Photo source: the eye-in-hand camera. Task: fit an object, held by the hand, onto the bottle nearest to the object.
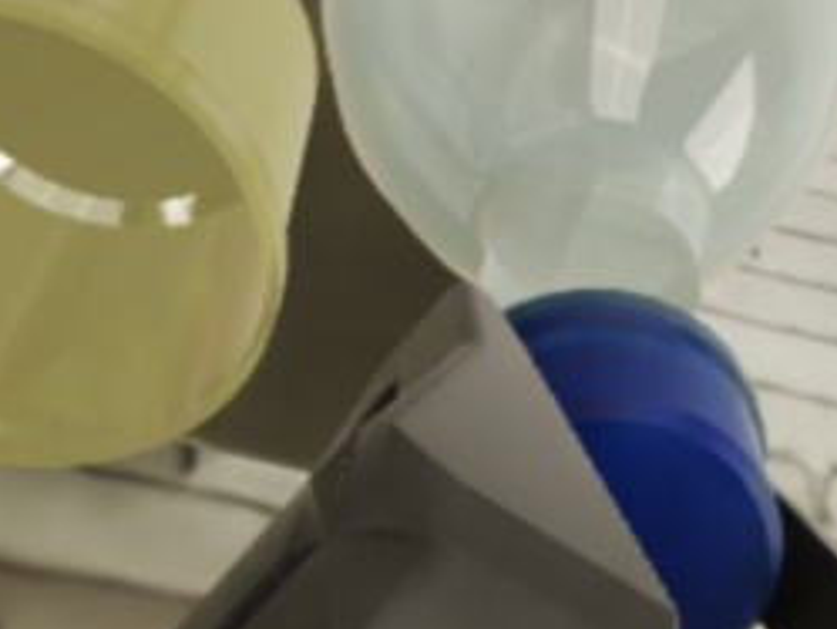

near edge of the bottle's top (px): (591, 193)
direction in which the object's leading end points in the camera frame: [-0.05, -0.33, 0.94]

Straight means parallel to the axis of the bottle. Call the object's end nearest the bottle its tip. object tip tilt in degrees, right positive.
-3
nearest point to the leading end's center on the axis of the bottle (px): (590, 442)
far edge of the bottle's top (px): (590, 373)
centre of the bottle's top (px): (590, 286)
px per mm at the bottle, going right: 8.5

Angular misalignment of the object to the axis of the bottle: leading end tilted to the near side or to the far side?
far side

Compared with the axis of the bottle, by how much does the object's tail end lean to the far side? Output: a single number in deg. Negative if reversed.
-10

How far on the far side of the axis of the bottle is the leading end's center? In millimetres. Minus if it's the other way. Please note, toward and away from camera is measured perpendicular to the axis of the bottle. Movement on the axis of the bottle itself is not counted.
0

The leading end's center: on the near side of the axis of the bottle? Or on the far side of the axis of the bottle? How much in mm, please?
0 mm
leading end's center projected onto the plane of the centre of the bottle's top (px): (590, 287)
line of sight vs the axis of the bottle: 37°
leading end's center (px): (589, 443)
